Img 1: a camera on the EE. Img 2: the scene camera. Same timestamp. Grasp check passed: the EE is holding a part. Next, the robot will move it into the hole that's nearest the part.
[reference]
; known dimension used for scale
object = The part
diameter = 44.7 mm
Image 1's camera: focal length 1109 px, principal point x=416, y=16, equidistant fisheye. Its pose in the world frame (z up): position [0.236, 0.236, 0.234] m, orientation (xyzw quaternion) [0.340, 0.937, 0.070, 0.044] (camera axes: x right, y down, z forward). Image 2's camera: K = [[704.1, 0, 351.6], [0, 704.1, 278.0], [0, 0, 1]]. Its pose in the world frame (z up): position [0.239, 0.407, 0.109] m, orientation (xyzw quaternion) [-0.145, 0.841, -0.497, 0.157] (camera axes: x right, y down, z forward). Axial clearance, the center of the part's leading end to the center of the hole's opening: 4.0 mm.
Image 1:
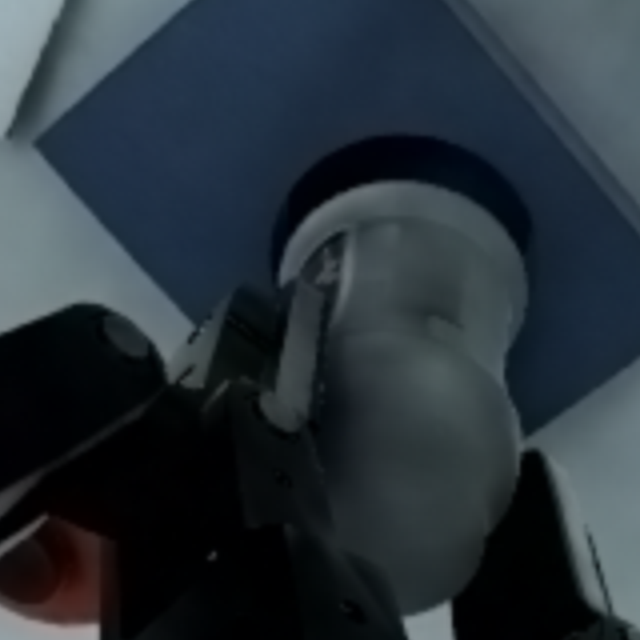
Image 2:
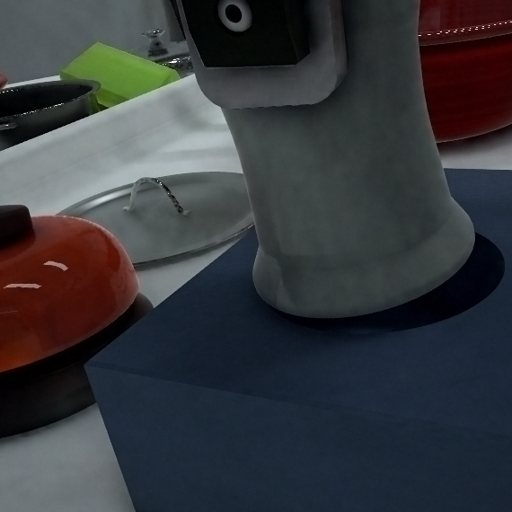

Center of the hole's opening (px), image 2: x=381, y=268
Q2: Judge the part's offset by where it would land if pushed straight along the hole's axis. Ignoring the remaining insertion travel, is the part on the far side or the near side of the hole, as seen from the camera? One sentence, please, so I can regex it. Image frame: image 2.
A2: It is on the near side.
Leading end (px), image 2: x=363, y=256
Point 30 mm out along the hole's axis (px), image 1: x=395, y=334
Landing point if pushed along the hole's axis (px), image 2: x=365, y=273
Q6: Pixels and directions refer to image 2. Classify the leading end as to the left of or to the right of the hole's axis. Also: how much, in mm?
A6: 3.3 mm left
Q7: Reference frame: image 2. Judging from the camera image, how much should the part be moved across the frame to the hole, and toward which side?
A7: 3.3 mm toward the right
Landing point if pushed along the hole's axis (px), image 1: x=403, y=281
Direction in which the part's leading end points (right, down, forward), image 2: [0.22, 0.85, 0.48]
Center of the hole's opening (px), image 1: x=403, y=263
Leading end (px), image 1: x=402, y=290
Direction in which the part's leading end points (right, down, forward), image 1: [0.04, -0.27, 0.96]
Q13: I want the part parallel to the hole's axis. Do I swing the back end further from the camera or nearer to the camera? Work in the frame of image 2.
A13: Further
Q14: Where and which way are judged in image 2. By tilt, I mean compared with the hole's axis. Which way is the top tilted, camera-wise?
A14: Toward the camera.
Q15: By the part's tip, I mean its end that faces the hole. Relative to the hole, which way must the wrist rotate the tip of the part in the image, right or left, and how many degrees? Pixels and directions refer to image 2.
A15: Left, 6 degrees
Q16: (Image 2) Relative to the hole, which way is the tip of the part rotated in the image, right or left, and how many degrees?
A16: Right, 6 degrees
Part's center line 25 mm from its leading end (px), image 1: x=394, y=366
